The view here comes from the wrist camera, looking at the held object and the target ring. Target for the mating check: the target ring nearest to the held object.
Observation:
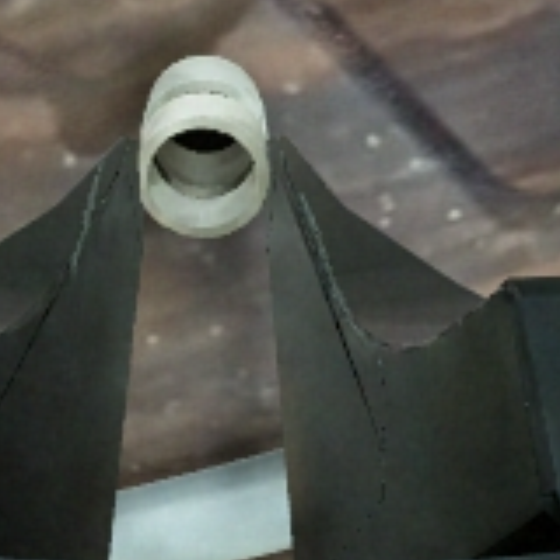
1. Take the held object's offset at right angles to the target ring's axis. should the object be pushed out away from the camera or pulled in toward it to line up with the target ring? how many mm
pulled in toward the camera, 1.6 mm
